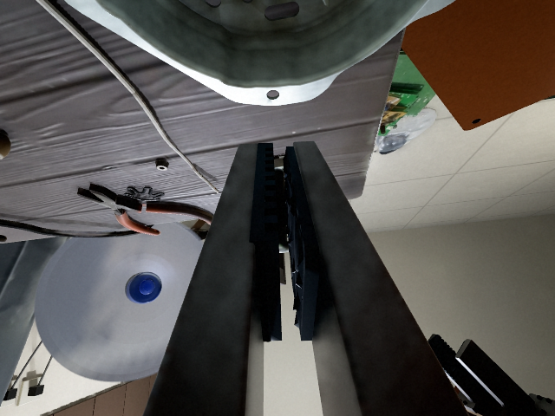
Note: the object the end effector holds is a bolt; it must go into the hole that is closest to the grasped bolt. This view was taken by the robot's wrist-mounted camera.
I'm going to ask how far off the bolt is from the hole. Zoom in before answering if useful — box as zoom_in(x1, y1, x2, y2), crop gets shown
zoom_in(160, 30, 420, 290)
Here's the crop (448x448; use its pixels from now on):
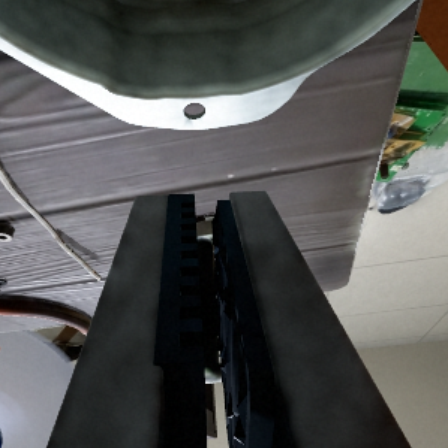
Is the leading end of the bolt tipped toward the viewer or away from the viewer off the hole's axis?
Toward
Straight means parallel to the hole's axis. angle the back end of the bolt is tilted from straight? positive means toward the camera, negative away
-5°
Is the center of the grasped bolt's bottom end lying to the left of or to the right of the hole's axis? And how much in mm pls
0.3 mm left
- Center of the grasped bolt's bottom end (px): (201, 239)
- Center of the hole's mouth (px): (194, 111)
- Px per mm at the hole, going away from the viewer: 3.6
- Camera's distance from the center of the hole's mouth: 10.2 cm
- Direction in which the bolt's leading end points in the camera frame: [-0.04, -0.97, 0.25]
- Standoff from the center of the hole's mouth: 29.9 mm
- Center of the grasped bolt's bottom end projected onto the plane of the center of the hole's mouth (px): (192, 110)
